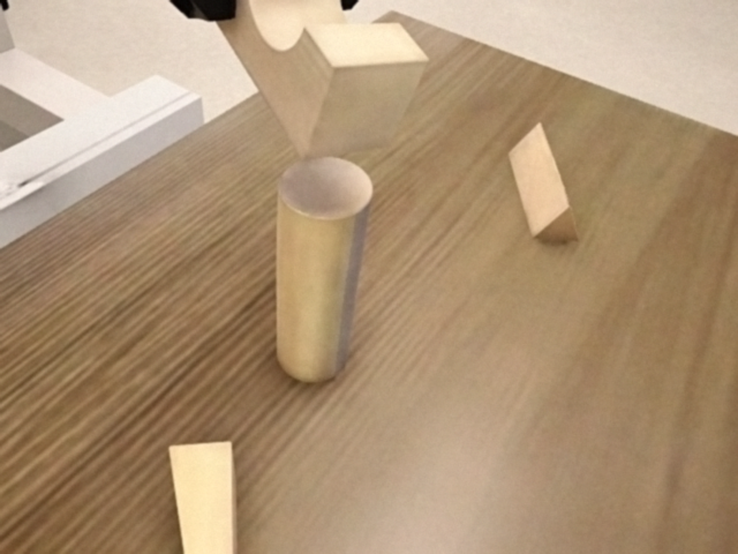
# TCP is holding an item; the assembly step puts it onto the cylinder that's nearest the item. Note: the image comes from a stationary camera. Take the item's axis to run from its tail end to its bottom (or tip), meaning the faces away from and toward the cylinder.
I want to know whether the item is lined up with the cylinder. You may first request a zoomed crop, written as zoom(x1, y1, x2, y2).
zoom(120, 0, 450, 330)
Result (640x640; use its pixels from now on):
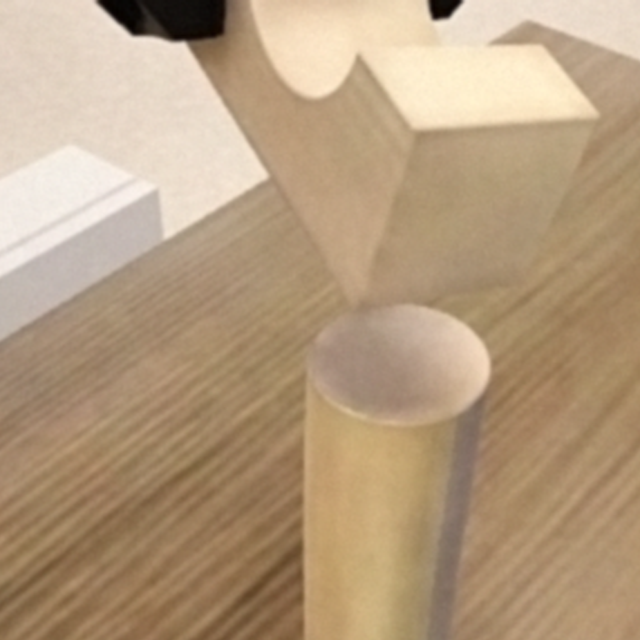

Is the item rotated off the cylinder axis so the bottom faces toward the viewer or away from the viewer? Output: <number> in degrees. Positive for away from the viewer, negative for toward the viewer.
6.1

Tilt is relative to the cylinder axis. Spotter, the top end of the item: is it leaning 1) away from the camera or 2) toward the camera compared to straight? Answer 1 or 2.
2

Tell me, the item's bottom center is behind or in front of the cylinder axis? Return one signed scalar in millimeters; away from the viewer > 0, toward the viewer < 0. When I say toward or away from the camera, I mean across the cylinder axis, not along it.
15.0

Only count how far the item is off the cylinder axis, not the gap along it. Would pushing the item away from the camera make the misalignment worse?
Yes

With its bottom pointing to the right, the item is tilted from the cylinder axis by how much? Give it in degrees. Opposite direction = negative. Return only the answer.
-12.3

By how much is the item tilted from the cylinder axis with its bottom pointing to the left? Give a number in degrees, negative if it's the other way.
12.3

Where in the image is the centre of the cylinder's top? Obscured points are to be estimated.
(400,357)

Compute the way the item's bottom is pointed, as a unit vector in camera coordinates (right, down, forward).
[-0.32, 0.57, 0.76]

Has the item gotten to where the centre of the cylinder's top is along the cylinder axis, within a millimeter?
no

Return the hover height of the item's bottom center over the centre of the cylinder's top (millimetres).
26.2 mm

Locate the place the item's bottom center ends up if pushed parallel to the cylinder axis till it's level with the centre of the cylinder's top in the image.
(343,297)

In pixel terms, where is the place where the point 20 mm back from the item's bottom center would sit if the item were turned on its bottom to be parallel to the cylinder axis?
(349,20)
